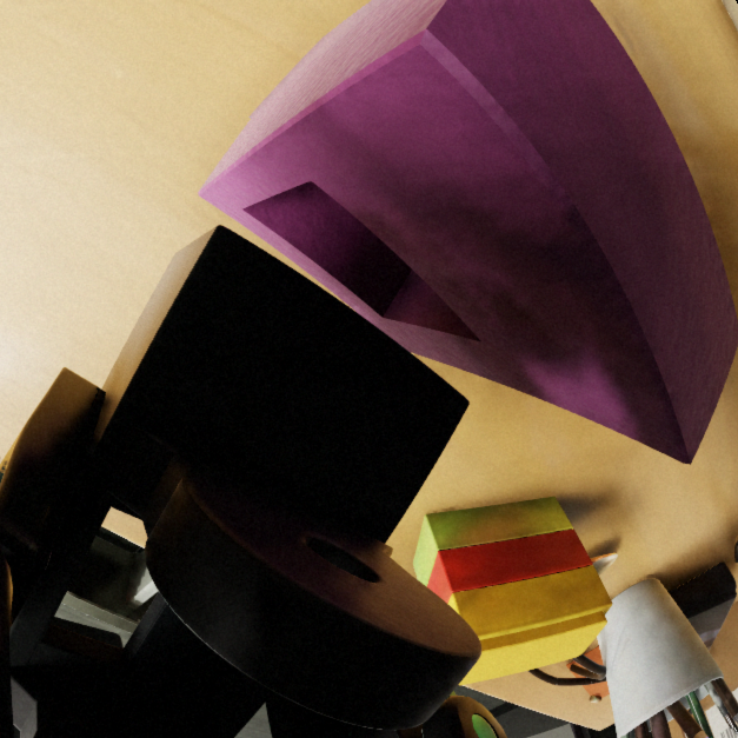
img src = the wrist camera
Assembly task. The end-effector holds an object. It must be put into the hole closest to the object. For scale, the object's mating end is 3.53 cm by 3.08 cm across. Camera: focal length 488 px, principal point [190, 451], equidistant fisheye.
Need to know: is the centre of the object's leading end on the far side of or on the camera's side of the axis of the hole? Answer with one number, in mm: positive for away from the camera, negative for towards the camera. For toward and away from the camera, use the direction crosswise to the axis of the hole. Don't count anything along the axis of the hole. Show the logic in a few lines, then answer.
Leading end at [311, 311], hole at [355, 265]
Gap along the axis ≈ 13.7 mm
Pushed straight in, it lands at [365, 228]
Its miss has a component of 35.1 px towards the camera
Scale that way ≈ 2.05 px/mm
Offset = 35.1 / 2.05 = 17.1 mm
So: -17.1
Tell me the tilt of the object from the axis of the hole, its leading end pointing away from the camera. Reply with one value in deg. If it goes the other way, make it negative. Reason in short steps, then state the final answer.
Leading end at [311, 311]
50 mm back along its center line: [133, 619]
If it were straight, that would be at [115, 604]
The difference has a component of 2.8 px towards the camera
At about 3.51 px/mm, that's 2.8 / 3.51 = 0.8 mm
Its rear end leans asin(0.8 / 50) = 1° that way, so its leading end points away from the camera
So: 1
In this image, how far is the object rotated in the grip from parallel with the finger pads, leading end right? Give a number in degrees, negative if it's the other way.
-1
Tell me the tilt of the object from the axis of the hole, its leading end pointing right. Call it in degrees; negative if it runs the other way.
-4
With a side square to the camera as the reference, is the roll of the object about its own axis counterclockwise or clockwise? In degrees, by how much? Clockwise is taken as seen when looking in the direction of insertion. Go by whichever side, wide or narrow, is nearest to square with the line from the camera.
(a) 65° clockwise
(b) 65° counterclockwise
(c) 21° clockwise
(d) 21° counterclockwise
c
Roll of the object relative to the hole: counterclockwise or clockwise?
Counterclockwise
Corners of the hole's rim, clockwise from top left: [242, 209], [310, 180], [483, 342], [380, 317]
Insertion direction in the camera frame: [0.54, -0.82, -0.21]
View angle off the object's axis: 80°
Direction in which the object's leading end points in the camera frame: [0.48, -0.86, -0.19]
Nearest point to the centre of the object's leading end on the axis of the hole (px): [312, 331]
